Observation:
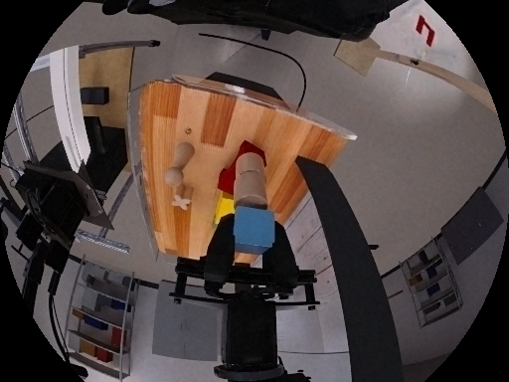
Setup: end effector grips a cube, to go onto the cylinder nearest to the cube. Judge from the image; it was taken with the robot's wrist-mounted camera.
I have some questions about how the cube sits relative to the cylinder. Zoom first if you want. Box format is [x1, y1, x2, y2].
[190, 170, 290, 270]
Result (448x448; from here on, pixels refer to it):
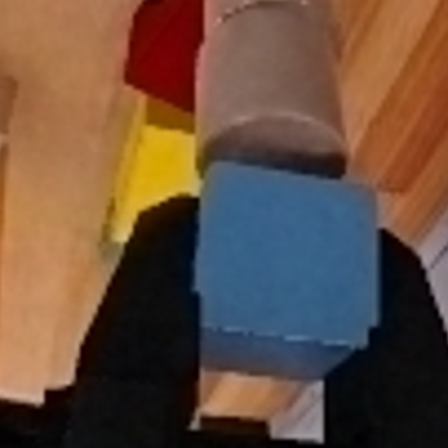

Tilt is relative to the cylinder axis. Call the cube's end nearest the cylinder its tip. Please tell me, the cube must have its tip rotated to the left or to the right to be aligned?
To the left.

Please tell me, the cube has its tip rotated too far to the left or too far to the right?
Too far to the right.

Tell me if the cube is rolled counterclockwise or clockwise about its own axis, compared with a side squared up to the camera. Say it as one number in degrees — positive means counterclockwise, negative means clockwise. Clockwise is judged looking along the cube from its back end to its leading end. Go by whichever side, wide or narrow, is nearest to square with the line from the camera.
-12

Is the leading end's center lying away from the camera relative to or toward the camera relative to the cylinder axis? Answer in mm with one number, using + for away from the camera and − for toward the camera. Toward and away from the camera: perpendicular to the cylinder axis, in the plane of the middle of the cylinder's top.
5.4

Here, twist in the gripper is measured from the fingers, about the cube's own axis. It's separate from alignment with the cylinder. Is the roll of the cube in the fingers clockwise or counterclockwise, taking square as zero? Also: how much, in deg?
clockwise, 1 degree

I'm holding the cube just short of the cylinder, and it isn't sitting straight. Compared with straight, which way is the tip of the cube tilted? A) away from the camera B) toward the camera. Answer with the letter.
B

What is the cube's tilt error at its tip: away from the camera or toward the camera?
The tip is off by 12° toward the camera.

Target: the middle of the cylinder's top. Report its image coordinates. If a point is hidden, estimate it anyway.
x=272, y=169

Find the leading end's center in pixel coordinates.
x=275, y=207

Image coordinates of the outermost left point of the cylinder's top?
x=195, y=174

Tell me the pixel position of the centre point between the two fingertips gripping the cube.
x=271, y=250

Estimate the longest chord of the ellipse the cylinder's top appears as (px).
153 px

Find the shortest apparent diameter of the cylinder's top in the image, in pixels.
100 px

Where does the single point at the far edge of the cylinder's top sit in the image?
x=275, y=216

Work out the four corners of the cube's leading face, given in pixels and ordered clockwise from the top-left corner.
x=208, y=157, x=377, y=185, x=329, y=246, x=185, y=224

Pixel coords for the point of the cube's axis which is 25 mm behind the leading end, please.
x=266, y=338

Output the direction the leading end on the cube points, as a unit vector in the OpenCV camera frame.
[0.05, -0.83, 0.55]

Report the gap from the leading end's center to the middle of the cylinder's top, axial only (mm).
4.5 mm

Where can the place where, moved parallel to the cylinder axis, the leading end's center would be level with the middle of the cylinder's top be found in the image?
x=274, y=188

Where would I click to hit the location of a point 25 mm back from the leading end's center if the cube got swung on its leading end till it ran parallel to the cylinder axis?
x=282, y=326
